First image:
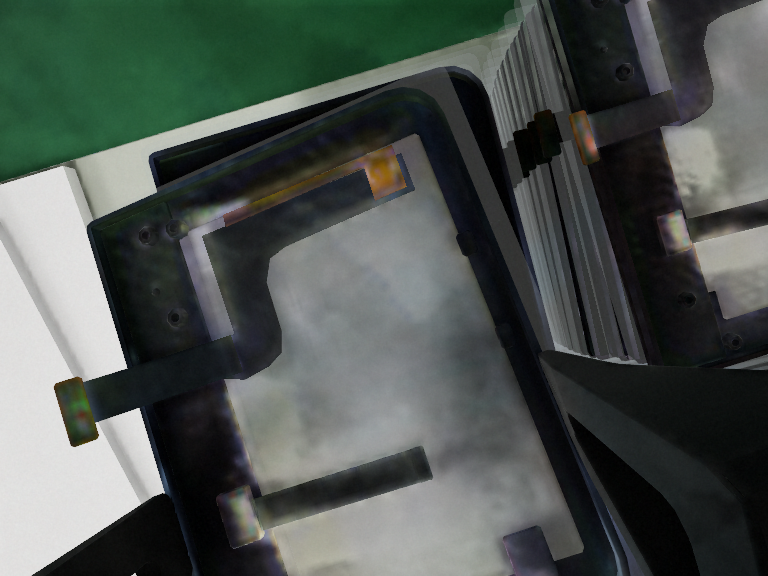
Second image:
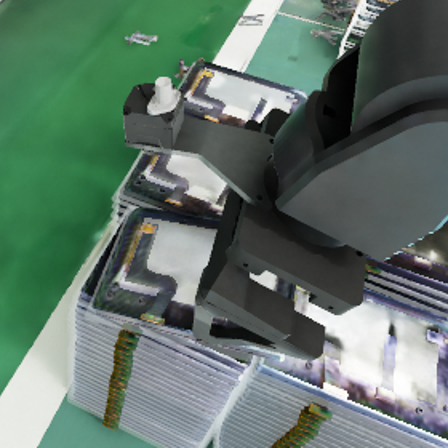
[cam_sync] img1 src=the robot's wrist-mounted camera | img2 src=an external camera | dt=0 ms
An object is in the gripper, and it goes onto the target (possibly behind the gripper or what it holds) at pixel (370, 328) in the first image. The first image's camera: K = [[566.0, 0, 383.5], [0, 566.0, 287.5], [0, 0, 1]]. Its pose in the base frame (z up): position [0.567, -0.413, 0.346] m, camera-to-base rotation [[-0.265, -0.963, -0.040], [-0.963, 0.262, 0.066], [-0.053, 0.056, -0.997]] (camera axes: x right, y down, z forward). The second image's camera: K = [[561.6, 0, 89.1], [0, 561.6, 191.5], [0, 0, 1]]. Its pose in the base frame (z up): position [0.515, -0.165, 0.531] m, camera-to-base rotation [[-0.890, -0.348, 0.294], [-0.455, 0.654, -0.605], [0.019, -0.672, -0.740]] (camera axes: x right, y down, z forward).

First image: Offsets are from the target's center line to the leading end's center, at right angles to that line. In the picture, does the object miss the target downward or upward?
It misses downward in the picture.

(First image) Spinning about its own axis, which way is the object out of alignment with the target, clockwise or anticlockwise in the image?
It's out anticlockwise.

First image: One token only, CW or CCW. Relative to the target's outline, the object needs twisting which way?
CW

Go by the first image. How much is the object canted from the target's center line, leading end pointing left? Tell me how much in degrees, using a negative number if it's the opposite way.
-6.7

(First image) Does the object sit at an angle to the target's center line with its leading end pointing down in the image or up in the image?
Down

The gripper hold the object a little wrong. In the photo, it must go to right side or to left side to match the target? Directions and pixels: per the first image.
Right side

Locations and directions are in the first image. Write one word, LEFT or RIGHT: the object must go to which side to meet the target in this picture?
RIGHT
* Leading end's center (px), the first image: (343, 391)
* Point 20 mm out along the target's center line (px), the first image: (363, 339)
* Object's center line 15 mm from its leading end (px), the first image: (326, 398)
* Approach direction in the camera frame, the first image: [0.05, -0.06, 1.00]
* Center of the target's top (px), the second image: (184, 277)
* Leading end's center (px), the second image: (199, 277)
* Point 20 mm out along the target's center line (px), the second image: (188, 260)
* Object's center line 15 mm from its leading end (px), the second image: (198, 264)
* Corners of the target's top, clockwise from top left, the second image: (132, 203), (285, 262), (249, 369), (78, 291)
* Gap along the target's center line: 17.7 mm
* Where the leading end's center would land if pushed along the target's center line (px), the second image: (195, 292)
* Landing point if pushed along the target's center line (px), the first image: (351, 375)
